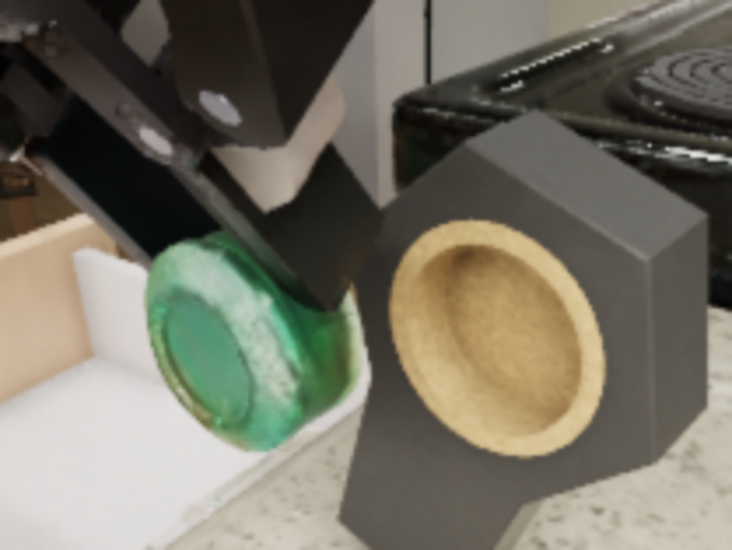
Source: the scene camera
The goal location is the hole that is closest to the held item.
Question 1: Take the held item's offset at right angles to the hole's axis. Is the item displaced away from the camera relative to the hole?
Yes

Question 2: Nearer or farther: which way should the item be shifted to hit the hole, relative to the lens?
Nearer

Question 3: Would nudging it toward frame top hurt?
Yes

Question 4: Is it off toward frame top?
Yes
